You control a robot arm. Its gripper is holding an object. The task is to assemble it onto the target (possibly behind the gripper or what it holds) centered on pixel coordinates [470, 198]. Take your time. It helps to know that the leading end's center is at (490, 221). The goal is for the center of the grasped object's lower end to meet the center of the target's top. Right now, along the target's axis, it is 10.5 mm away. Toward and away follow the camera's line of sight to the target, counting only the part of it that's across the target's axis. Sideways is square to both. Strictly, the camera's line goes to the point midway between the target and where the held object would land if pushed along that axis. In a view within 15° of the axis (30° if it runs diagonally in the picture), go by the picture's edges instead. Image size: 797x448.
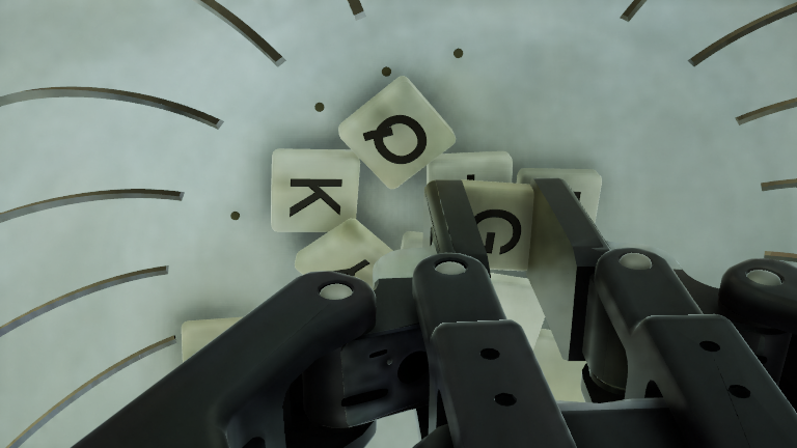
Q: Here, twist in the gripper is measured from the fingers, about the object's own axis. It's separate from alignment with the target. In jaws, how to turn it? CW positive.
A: -5°

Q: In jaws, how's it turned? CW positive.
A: +5°

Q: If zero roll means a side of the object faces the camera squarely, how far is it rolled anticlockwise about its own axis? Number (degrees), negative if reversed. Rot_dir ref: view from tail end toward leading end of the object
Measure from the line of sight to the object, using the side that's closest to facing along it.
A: -28

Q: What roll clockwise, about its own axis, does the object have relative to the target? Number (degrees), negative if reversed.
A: 7

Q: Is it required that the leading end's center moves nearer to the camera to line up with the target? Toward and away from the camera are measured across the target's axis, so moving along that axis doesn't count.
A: yes

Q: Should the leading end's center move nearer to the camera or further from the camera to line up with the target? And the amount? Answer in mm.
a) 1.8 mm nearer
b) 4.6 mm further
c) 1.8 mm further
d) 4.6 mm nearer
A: a

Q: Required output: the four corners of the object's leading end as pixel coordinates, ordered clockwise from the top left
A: (453, 177), (541, 183), (526, 262), (441, 257)

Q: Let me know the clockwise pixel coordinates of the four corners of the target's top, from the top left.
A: (428, 160), (514, 156), (510, 234), (428, 238)

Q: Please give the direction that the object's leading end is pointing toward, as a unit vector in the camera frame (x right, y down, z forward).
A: [-0.07, -0.44, 0.90]

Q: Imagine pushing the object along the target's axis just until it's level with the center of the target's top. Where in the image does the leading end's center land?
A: (481, 201)

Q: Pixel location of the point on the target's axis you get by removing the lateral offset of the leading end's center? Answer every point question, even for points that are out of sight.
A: (478, 218)

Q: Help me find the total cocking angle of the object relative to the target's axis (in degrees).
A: 1 degree

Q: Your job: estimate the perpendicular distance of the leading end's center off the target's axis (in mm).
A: 2.7 mm
